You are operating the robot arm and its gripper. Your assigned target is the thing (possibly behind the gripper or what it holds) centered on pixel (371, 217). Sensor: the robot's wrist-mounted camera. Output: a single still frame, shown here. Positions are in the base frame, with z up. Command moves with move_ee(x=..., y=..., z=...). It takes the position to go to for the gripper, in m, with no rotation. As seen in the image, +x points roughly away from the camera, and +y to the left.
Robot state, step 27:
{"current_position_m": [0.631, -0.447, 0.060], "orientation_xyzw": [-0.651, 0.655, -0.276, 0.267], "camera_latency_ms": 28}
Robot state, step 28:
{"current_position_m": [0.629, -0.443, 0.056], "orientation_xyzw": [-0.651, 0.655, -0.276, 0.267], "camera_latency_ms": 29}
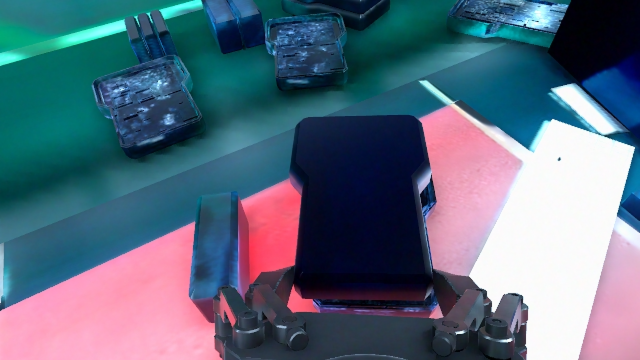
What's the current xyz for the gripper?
[0.629, -0.443, 0.056]
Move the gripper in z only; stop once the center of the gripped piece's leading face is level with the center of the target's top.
move_ee(x=0.629, y=-0.443, z=0.028)
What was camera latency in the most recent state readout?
29 ms
